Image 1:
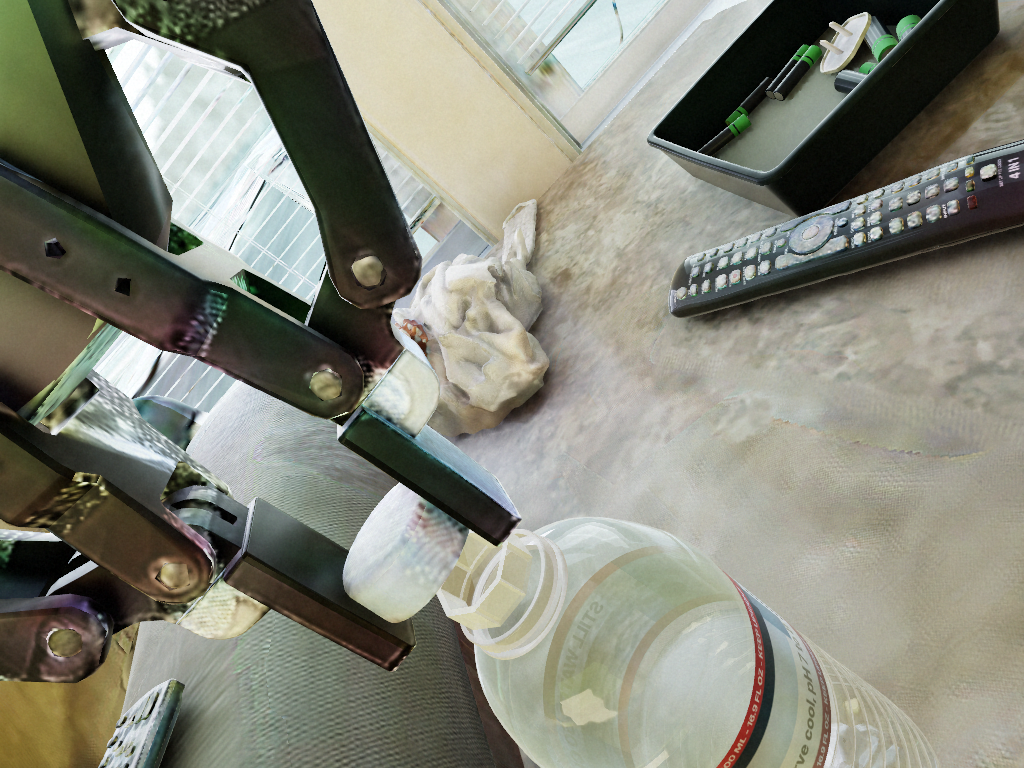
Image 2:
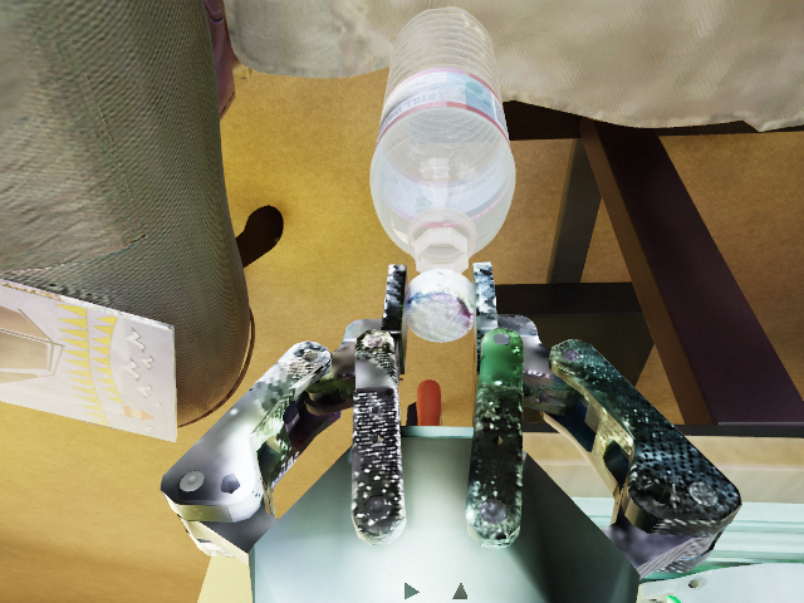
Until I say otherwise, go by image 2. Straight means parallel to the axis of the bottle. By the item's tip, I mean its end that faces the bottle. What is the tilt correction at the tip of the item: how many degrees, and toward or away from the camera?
10° toward the camera
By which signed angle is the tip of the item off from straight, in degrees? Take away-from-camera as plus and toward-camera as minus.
+10°
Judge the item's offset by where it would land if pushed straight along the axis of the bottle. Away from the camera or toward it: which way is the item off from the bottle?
away
